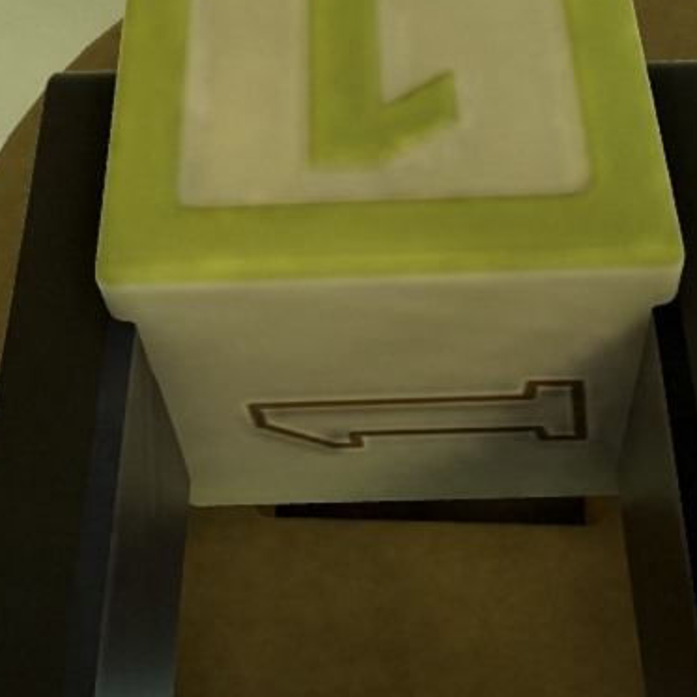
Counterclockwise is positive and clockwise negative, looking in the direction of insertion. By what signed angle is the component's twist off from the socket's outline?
+3°

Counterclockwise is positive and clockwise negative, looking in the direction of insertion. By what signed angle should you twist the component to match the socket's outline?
-3°

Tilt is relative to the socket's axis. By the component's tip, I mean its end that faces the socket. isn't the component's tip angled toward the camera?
yes

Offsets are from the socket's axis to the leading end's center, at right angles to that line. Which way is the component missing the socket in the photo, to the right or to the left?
It's missing it to the left.

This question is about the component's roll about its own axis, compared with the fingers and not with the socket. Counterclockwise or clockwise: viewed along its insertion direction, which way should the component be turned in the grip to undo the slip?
It should be turned clockwise in the grip.

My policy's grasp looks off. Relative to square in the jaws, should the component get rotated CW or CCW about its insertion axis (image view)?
CW

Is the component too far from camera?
No

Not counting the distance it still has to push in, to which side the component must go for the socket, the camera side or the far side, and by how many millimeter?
To the far side, 7.2 mm.
